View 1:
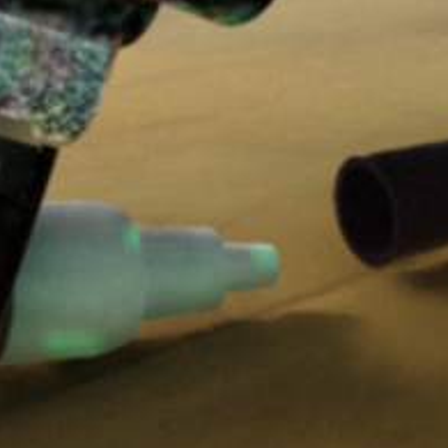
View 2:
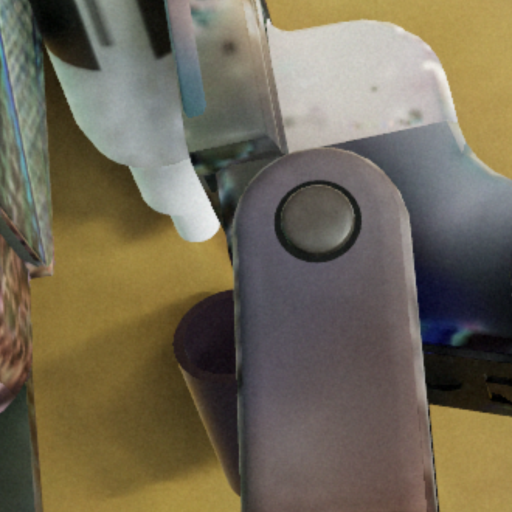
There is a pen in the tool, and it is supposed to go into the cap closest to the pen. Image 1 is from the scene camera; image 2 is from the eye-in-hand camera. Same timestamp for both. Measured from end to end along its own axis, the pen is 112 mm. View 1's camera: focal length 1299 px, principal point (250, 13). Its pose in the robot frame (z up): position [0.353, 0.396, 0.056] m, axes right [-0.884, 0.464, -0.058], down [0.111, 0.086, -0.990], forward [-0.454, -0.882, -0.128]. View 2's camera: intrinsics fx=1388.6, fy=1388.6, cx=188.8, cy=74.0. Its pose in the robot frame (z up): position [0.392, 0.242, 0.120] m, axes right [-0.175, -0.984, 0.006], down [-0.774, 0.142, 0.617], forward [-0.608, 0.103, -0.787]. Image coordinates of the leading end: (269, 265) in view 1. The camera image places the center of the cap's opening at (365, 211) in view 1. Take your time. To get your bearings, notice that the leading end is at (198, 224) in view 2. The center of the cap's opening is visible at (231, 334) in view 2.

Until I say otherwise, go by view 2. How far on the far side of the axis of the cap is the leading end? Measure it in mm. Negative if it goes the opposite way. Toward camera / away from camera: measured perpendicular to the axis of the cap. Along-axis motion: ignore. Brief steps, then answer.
View 2: leading end at (198, 224), cap at (231, 334)
View 1: leading end at (269, 265), cap at (365, 211)
Let g be the gap along the axis, d the offset away from view 2's camera, and s the offset to the right in view 2
s ≈ 0.3 mm
In view 2 it looks 12.9 mm out along the axis: 0.68 g + 0.74 d = 12.9
In view 1 it looks 3.6 mm across the axis (down is positive): 0.99 d - 0.13 s = 3.6
Solving: g = 15.0 mm, d = 3.7 mm
Answer: 3.7
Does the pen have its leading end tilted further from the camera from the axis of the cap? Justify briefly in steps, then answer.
Leading end at (198, 224)
30 mm back along its center line: (138, 44)
If it were straight, that would be at (130, 16)
The difference has a component of 26.1 px nearer to the camera
At about 5.67 px/mm, that's 26.1 / 5.67 = 4.6 mm
Its tail end leans asin(4.6 / 30) = 9° that way, so its leading end points further from the camera
Answer: yes
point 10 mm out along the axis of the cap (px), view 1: (300, 227)
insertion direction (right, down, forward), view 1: [0.86, -0.12, 0.50]
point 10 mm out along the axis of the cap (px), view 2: (213, 277)
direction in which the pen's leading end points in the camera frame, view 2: [0.20, 0.67, 0.72]
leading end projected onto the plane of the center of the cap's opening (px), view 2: (227, 312)
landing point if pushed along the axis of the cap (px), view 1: (369, 240)
